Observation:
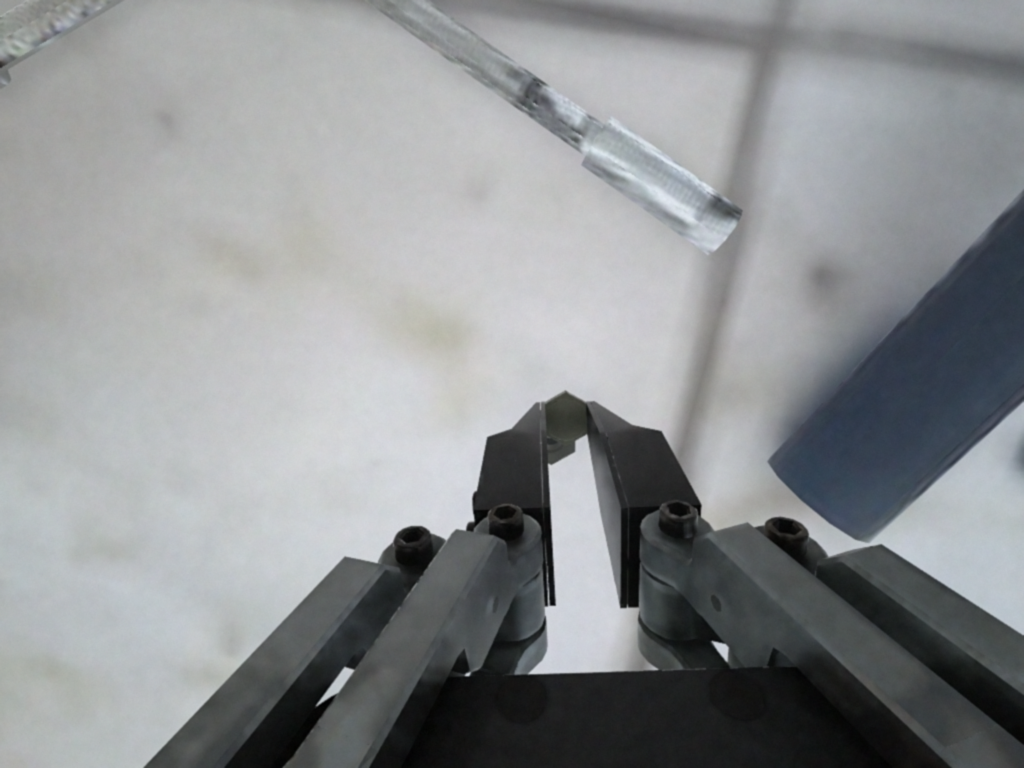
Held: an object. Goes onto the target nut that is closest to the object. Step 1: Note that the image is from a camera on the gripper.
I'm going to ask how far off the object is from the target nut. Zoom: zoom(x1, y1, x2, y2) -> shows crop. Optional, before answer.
zoom(470, 340, 650, 520)
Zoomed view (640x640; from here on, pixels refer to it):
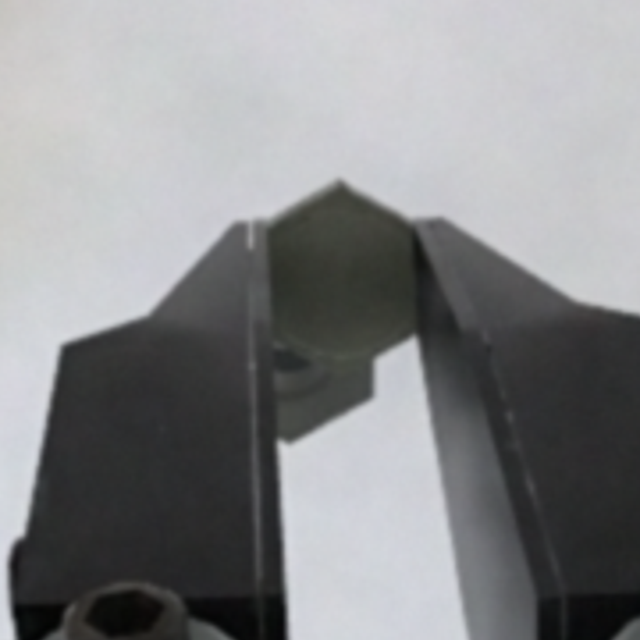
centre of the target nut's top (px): (289, 352)
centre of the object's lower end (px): (337, 271)
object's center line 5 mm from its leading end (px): (341, 285)
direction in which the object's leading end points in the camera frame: [0.05, -0.15, 0.99]
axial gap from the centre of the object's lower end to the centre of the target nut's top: 3.0 mm
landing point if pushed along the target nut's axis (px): (335, 263)
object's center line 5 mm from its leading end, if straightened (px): (341, 285)

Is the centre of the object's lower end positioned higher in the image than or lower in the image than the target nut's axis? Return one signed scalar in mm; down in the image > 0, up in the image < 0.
-7.4
